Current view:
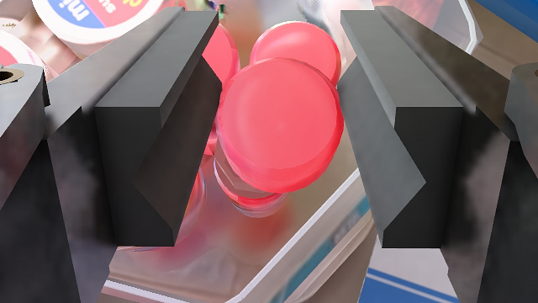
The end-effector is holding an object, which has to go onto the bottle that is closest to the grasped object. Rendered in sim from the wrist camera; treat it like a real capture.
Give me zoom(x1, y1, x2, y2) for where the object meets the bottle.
zoom(160, 30, 380, 250)
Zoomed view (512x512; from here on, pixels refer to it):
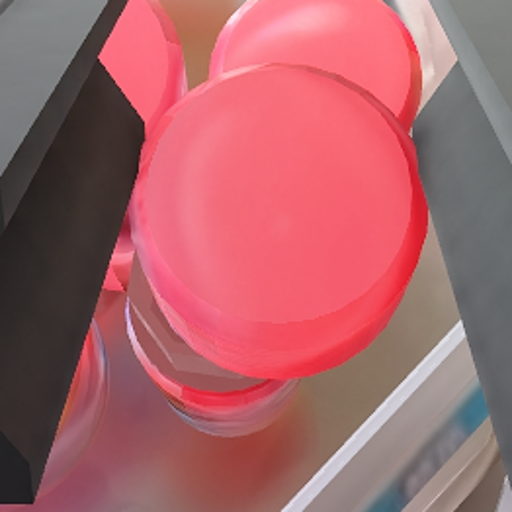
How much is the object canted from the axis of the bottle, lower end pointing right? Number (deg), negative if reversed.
1
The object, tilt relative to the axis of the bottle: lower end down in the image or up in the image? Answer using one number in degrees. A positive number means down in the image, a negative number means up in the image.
3
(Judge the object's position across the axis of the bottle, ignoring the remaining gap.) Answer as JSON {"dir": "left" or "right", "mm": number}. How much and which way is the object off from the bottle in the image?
{"dir": "right", "mm": 7.4}
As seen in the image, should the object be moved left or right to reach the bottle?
Left
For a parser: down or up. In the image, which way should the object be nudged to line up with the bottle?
up
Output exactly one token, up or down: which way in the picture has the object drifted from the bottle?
down
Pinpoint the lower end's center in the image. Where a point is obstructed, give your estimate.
(278, 248)
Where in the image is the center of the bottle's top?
(217, 273)
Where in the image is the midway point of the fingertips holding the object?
(278, 55)
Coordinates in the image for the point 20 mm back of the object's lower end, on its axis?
(278, 190)
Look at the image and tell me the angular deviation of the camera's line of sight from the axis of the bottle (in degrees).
12°
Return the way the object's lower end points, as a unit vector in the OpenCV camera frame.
[0.02, 0.24, 0.97]
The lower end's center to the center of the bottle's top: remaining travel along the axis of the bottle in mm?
Hard to tell when looking along the axis: about 17 to 34 mm. A look from the side would settle it.
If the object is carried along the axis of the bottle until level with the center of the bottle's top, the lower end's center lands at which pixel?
(274, 289)
